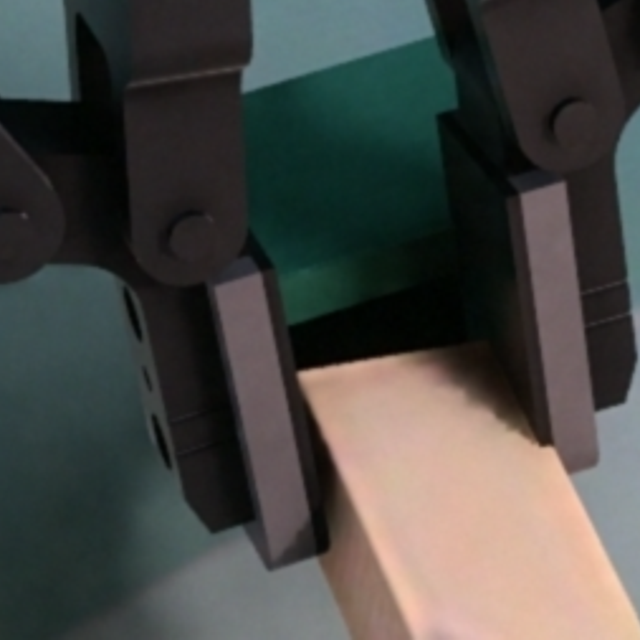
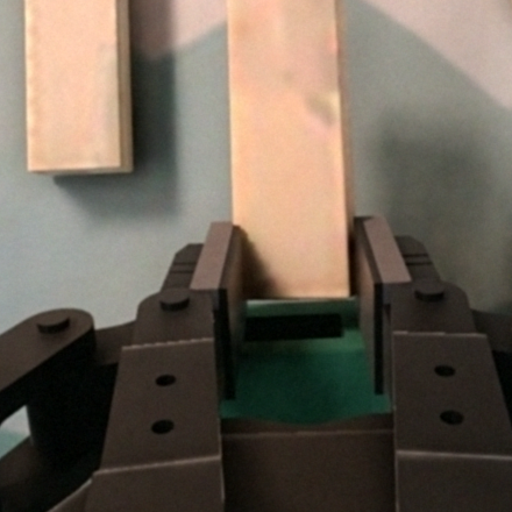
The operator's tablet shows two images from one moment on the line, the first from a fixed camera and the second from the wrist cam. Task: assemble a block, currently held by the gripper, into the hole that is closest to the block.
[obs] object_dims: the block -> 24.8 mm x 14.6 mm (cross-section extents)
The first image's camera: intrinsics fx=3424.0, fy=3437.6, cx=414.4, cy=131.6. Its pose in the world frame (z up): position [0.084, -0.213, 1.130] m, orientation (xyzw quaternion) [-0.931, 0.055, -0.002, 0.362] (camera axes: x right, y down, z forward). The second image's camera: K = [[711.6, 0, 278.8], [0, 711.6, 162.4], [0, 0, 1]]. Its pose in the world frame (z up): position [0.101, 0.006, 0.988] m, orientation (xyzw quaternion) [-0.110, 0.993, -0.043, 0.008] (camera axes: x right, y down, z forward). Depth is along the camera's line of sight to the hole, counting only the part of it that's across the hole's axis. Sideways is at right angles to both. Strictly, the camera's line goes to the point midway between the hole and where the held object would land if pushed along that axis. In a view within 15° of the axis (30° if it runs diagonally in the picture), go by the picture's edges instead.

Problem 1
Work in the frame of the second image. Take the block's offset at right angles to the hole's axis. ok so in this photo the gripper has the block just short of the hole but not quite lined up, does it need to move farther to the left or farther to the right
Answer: farther to the left
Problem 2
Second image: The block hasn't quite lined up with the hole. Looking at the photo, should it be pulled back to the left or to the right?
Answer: It should be pulled back to the left.
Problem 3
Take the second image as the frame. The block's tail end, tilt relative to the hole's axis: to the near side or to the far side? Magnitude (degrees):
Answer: 14° to the far side
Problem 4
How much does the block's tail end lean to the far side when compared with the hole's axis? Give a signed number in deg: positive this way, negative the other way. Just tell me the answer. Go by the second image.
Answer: 14
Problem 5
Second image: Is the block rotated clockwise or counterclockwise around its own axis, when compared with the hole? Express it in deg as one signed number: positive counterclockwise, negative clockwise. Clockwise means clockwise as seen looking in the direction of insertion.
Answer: -13
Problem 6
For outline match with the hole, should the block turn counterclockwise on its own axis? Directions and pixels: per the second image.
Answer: Yes
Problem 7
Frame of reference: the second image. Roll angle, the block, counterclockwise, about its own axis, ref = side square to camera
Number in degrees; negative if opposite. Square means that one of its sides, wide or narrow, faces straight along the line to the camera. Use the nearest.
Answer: -12
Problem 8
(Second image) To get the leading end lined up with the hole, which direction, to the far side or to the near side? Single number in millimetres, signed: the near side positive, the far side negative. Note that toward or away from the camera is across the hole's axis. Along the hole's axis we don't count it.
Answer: 0.4
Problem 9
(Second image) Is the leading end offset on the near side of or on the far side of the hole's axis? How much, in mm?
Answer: 0.4 mm to the far side
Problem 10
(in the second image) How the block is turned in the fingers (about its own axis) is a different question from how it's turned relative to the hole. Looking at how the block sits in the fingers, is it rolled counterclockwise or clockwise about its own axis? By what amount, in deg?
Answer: 12° clockwise
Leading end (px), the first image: (384, 393)
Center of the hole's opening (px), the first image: (395, 347)
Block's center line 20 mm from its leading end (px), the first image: (450, 535)
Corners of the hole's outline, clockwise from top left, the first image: (278, 328), (495, 260), (507, 366), (296, 435)
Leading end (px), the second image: (298, 297)
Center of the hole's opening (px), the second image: (283, 327)
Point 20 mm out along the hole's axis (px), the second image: (279, 237)
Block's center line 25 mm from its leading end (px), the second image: (294, 183)
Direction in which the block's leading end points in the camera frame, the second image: [0.04, 0.99, -0.13]
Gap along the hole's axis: 6.3 mm
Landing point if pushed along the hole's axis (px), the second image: (300, 325)
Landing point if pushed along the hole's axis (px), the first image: (365, 360)
